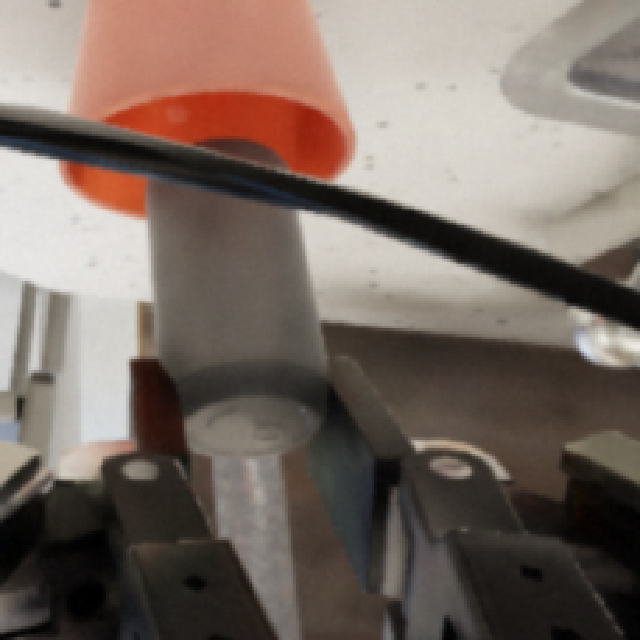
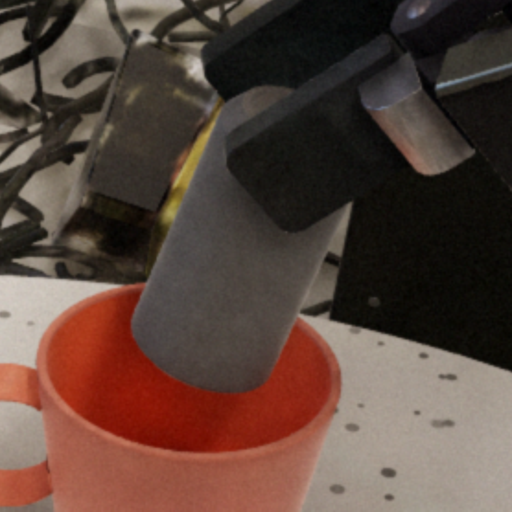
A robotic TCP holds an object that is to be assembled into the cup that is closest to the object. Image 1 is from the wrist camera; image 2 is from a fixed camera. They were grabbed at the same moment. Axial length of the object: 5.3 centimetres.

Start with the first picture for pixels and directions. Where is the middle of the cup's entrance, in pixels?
(204, 165)
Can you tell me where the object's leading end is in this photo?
(217, 181)
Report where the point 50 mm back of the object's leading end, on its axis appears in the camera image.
(246, 411)
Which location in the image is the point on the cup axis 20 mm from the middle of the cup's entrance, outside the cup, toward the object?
(210, 259)
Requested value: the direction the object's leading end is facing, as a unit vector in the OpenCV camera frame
[-0.01, -0.80, 0.60]
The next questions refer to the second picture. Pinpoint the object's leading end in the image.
(197, 353)
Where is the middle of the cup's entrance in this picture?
(189, 365)
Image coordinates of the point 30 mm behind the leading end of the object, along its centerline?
(255, 224)
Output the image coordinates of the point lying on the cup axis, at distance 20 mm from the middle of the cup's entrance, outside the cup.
(198, 277)
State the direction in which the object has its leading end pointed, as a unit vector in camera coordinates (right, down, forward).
[-0.33, 0.81, 0.48]
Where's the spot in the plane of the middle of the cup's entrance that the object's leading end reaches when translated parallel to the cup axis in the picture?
(195, 371)
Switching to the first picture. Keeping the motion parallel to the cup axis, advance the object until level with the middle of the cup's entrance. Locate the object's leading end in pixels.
(215, 162)
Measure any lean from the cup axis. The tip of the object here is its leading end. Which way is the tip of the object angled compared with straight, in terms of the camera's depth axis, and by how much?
Away from the camera, 15.3°
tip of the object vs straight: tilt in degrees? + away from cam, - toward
+15.3°
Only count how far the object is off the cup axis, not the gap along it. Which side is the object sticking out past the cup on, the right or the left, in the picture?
right
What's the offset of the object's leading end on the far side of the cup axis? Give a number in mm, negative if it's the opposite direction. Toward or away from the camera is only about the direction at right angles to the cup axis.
-0.8
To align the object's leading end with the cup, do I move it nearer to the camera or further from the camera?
Further
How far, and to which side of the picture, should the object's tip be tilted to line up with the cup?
2.5° to the right
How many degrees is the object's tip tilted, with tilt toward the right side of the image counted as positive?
-2.5°
